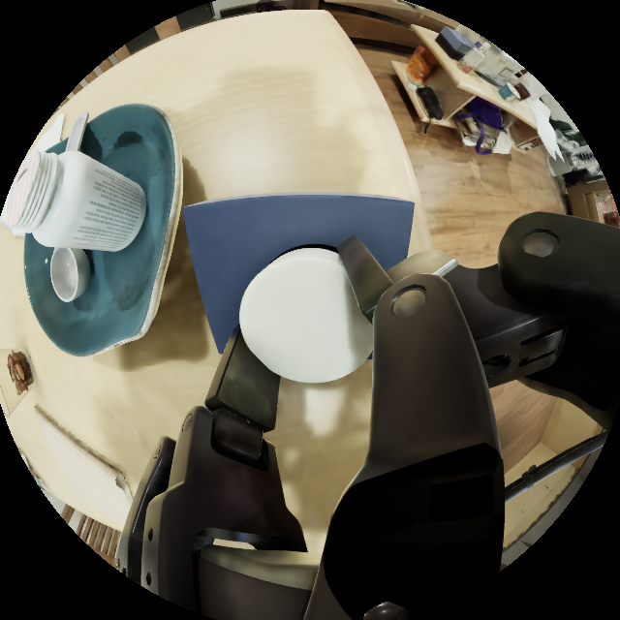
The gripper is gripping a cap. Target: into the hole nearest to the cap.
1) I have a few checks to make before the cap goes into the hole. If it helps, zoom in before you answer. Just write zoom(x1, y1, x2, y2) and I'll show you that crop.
zoom(190, 180, 420, 410)
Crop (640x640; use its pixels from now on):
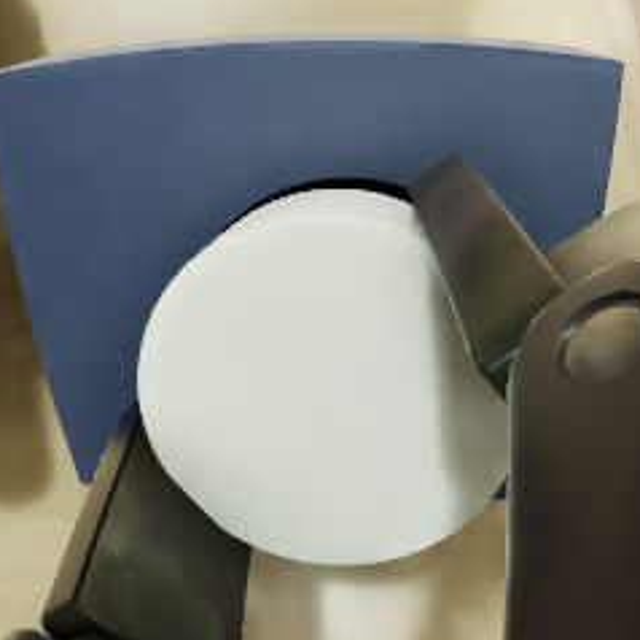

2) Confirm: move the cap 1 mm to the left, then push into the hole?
Not yet. That move goes the wrong way. Tilt the cap's rear end 4 degrees to the right and 9 degrees further from the camera, pivoting on its leading end. Move the cap 1 mm to the right. Then push it straight in.
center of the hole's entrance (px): (348, 334)
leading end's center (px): (340, 356)
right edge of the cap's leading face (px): (505, 369)
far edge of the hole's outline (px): (341, 455)
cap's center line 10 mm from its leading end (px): (332, 389)
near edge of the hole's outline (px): (357, 177)
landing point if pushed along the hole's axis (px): (341, 332)
